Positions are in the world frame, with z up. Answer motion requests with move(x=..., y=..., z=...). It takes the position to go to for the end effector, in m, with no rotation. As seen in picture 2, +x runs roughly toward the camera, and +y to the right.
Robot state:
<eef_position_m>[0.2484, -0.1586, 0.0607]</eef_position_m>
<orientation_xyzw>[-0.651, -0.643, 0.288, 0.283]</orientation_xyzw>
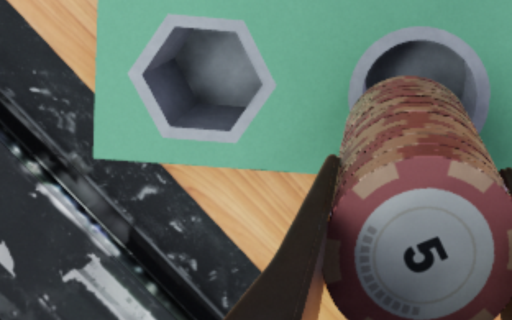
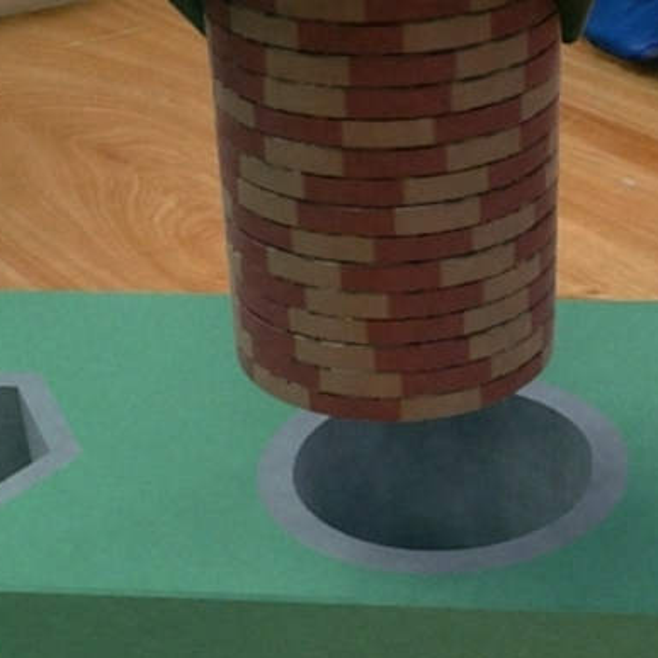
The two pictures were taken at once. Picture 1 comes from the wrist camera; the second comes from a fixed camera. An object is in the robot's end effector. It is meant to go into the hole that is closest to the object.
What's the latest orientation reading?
[-0.651, -0.643, 0.288, 0.283]
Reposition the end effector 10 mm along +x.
move(x=0.2584, y=-0.1586, z=0.0607)
